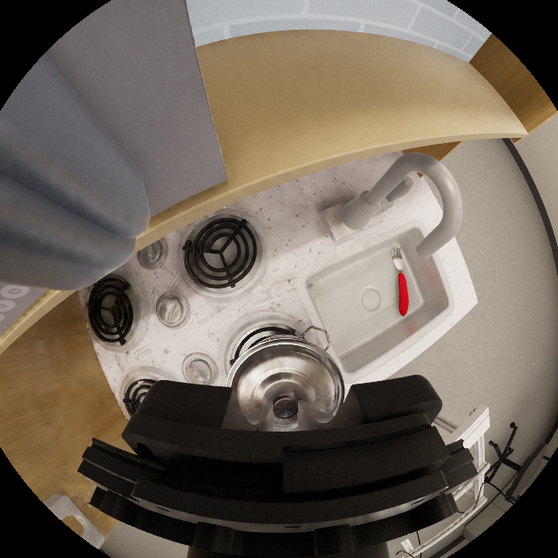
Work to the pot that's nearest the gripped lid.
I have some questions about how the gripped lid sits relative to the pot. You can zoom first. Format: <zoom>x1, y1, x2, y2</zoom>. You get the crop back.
<zoom>170, 250, 400, 480</zoom>
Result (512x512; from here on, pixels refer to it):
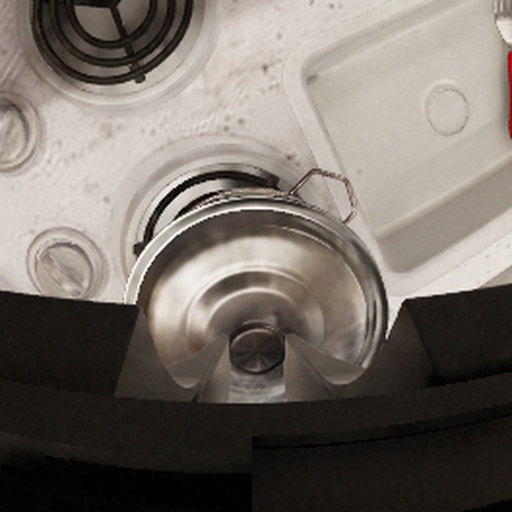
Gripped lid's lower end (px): (256, 324)
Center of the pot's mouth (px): (252, 278)
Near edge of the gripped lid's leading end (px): (226, 197)
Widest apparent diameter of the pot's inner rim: 179 px
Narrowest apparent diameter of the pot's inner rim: 164 px
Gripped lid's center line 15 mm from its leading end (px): (256, 342)
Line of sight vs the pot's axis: 18.5°
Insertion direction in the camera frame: [-0.06, 0.12, 0.99]
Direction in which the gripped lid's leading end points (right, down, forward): [0.02, 0.12, 0.99]
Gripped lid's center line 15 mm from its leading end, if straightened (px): (260, 342)
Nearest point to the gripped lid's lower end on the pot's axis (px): (272, 360)
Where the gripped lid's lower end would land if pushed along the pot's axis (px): (240, 252)
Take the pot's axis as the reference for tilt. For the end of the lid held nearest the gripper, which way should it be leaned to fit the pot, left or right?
right
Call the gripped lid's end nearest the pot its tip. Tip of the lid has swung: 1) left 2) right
2
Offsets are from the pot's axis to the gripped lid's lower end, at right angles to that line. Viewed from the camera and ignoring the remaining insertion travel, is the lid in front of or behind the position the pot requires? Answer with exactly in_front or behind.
in_front
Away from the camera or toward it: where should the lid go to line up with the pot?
Away from it
